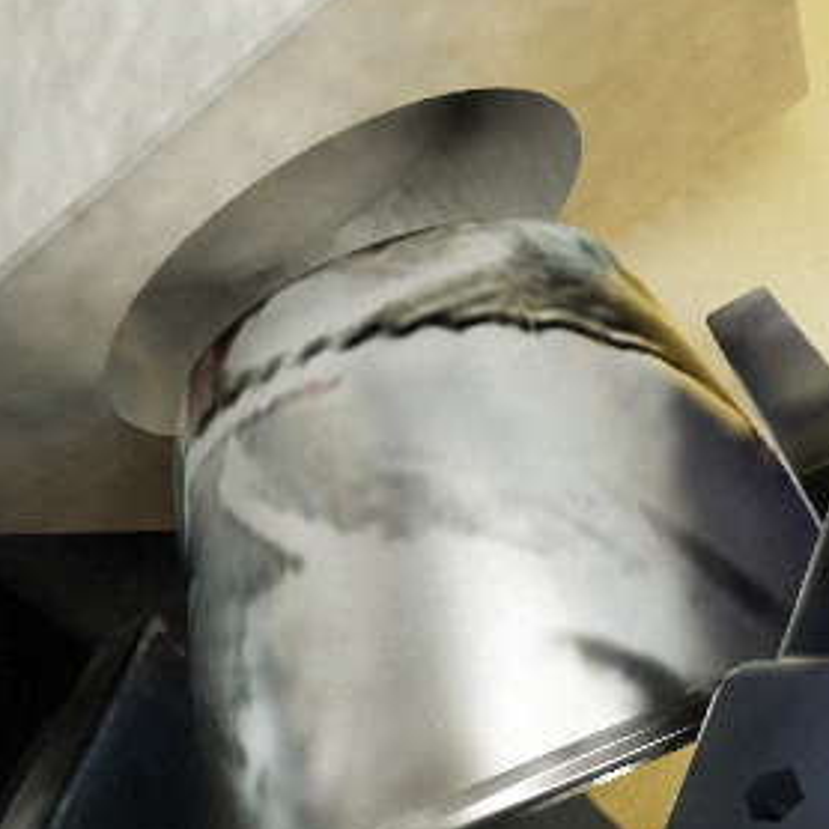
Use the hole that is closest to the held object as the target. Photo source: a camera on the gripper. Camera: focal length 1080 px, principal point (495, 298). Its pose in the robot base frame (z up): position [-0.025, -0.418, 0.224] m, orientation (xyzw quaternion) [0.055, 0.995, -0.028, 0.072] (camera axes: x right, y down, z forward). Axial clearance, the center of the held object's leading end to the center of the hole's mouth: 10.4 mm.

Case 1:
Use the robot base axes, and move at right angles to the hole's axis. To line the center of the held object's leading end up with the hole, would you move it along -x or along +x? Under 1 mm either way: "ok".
ok
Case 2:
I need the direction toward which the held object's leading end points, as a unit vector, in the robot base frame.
[0.32, -0.89, -0.32]
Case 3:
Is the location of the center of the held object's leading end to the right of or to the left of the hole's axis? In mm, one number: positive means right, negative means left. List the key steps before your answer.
Leading end at (402, 342), hole at (362, 280)
Gap along the axis ≈ 10.4 mm
Pushed straight in, it lands at (362, 280)
Its miss has a component of 0.2 px left
Scale that way ≈ 7.67 px/mm
Offset = 0.2 / 7.67 = 0.0 mm
Answer: 0.0
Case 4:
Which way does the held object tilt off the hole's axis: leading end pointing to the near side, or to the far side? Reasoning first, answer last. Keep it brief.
If it were straight, the held object would be seen about 69° from end-on
It's seen about 66° from end-on
Its back end leans 69 - 66 = 3° to the near side, so its leading end points to the far side
Answer: far side
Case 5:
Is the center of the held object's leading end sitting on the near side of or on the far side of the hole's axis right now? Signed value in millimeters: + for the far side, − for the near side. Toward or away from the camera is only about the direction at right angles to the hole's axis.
-0.2
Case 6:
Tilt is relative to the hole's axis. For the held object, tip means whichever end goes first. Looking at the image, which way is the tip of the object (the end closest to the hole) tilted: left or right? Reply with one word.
right
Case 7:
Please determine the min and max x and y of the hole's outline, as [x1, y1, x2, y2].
[104, 87, 580, 436]
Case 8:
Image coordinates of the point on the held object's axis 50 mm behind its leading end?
(552, 735)
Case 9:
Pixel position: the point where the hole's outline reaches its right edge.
(581, 142)
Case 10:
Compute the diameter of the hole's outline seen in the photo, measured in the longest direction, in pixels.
543 px
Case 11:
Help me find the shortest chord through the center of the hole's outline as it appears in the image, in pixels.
230 px
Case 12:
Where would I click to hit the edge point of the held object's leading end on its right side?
(606, 256)
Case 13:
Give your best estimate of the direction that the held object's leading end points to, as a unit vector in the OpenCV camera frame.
[-0.36, -0.83, 0.42]
